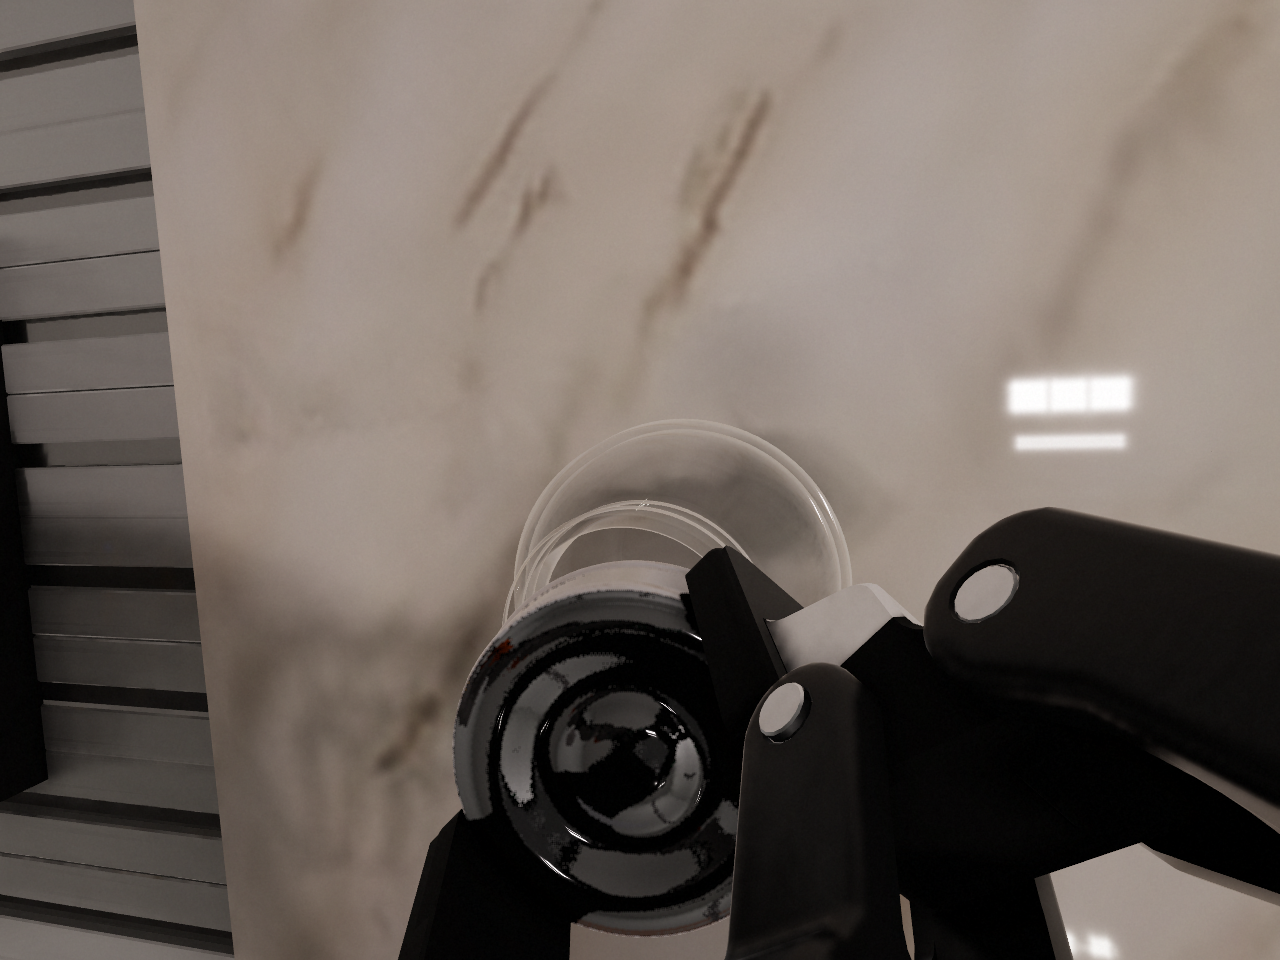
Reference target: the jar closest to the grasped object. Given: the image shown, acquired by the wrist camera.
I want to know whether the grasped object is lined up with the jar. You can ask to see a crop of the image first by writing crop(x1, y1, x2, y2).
crop(410, 420, 950, 960)
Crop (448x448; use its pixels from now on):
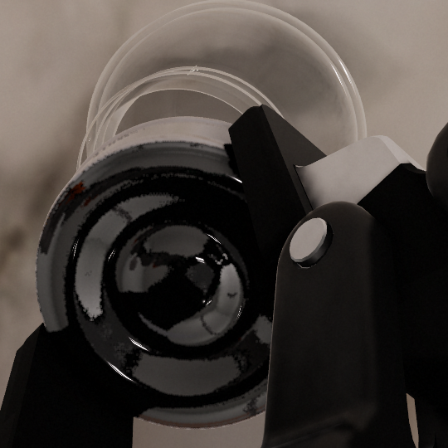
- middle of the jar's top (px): (178, 190)
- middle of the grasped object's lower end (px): (191, 254)
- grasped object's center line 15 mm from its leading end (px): (178, 293)
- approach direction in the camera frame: [0.25, -0.10, 0.96]
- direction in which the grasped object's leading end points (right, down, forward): [0.14, -0.11, 0.98]
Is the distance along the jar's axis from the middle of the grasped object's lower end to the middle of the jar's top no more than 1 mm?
no
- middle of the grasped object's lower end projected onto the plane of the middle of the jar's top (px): (207, 226)
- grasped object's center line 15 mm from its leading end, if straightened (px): (168, 292)
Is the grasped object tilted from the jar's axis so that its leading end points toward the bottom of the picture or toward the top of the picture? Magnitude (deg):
up, 0.3 deg
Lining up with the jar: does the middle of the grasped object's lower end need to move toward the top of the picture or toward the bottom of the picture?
up
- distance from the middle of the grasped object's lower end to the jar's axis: 9 mm
